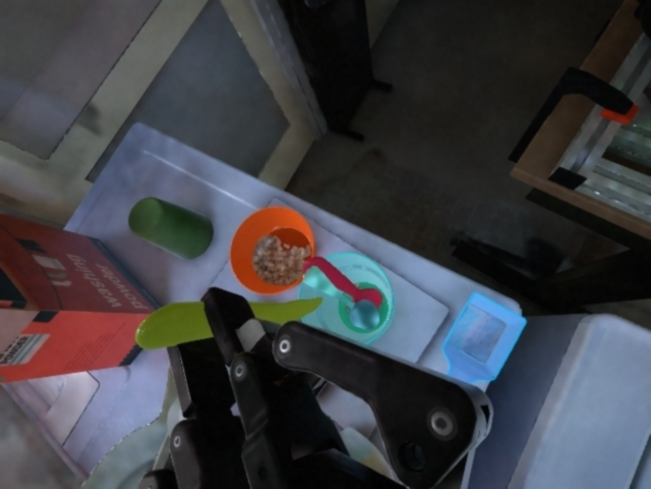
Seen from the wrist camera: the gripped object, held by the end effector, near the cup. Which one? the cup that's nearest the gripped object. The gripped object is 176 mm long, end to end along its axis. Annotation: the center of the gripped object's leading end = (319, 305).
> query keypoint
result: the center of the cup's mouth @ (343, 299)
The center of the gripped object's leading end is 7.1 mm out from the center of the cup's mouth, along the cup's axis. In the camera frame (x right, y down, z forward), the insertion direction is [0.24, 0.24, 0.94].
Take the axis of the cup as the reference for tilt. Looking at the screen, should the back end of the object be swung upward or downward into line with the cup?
upward
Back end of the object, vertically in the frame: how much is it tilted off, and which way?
5.2°, down
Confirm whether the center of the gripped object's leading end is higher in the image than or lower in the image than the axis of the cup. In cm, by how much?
lower, 0.54 cm
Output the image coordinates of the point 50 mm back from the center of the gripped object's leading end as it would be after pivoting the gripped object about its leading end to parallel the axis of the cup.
(301, 301)
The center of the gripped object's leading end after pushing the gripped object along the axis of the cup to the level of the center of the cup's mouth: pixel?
(321, 305)
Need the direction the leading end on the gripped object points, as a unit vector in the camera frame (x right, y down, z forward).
[0.33, 0.15, 0.93]
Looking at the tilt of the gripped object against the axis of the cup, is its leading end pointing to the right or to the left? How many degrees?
right, 5.2°
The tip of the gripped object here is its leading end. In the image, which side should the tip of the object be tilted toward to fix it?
Left
